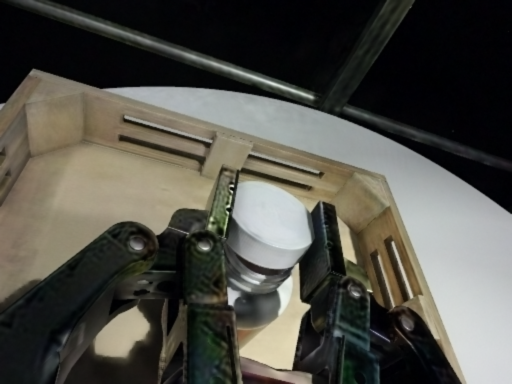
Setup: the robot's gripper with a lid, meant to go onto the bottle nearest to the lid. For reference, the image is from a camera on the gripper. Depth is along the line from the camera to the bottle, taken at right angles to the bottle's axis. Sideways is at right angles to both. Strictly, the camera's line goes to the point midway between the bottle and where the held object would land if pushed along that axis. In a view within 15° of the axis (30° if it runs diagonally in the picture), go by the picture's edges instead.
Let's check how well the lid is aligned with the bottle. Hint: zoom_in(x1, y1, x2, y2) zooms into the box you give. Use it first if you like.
zoom_in(160, 170, 340, 350)
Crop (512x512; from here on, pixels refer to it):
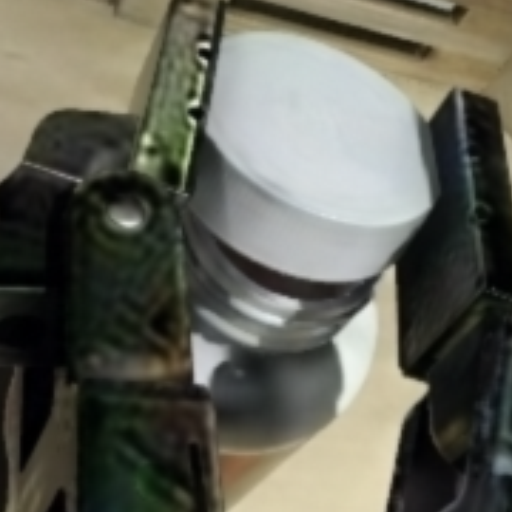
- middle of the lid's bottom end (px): [289, 174]
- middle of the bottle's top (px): [293, 208]
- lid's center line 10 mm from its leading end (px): [316, 126]
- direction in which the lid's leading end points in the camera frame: [-0.38, 0.76, 0.54]
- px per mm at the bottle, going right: 6.3
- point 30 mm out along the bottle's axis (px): [379, 95]
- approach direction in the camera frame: [-0.38, 0.62, 0.69]
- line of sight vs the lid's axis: 52 deg
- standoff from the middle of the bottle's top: 11.1 mm
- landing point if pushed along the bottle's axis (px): [261, 213]
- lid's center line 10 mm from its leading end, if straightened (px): [316, 136]
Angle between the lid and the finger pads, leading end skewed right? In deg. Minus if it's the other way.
0
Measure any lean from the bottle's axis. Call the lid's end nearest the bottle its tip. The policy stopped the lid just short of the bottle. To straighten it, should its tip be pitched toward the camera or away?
Its tip should be pitched away from the camera.
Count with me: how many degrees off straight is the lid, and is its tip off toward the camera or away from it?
10 degrees, toward the camera.
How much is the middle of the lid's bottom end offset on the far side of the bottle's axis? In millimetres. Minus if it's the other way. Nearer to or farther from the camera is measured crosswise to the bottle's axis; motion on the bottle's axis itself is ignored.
-4.8
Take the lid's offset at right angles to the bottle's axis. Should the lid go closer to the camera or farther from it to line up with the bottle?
Farther
